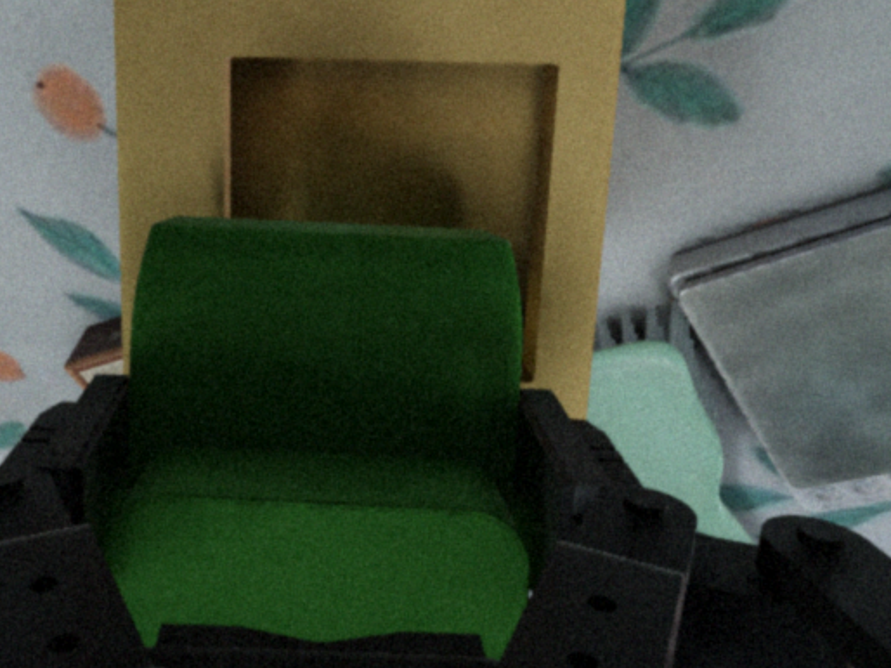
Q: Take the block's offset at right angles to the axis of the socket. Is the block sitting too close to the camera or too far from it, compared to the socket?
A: Too far

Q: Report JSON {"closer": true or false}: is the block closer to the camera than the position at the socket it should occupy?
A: {"closer": false}

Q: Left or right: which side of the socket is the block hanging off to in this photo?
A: left

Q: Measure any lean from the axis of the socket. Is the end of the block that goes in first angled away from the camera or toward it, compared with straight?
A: away

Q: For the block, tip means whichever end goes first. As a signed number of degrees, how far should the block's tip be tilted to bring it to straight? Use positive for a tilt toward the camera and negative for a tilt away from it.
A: +8°

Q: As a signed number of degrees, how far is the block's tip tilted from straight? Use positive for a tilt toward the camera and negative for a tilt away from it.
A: -8°
